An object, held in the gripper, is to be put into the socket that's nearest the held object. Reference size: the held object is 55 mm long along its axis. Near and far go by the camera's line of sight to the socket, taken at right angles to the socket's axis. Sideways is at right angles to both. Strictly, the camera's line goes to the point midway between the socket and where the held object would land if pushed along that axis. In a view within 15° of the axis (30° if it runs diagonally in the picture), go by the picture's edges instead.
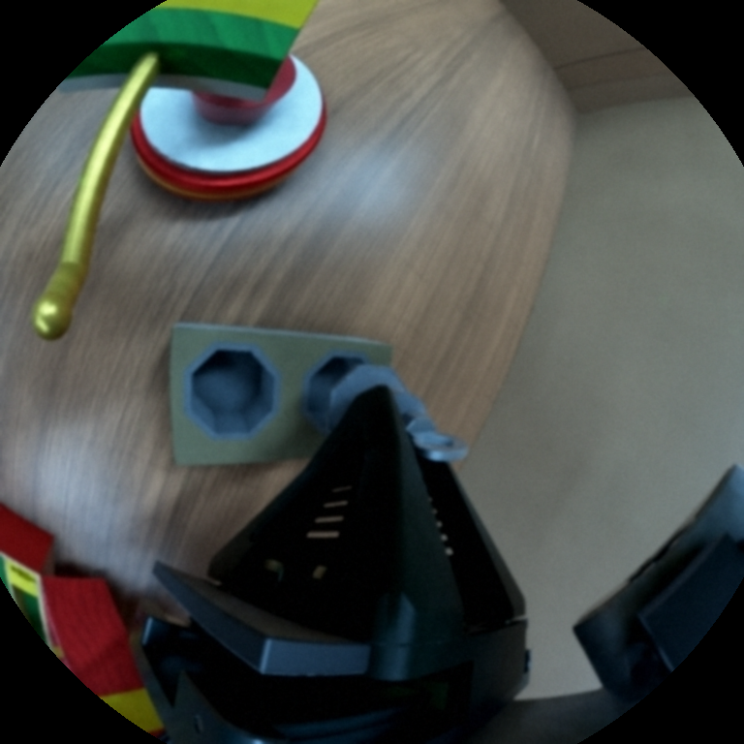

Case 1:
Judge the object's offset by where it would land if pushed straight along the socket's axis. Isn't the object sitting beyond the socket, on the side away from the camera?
No
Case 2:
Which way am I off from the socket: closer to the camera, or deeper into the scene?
Closer to the camera.
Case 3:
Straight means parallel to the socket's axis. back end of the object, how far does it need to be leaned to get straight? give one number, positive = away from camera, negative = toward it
+5°
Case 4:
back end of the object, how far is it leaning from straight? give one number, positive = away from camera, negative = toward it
-5°
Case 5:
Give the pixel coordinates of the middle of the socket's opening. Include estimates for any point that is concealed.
(342, 393)
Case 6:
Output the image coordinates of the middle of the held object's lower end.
(367, 408)
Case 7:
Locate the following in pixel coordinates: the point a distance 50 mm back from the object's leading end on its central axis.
(446, 449)
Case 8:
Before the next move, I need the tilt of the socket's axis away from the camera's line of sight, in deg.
32°
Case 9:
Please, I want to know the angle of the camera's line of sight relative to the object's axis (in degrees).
32°
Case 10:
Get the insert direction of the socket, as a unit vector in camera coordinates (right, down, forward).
[-0.53, -0.20, 0.82]
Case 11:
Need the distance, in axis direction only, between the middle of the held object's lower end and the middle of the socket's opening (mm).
26.8 mm
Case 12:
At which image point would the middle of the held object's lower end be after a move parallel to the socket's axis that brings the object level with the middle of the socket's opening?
(339, 392)
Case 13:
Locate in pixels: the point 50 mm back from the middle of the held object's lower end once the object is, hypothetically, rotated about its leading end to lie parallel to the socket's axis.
(453, 457)
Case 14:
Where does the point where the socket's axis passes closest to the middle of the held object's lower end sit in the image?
(370, 410)
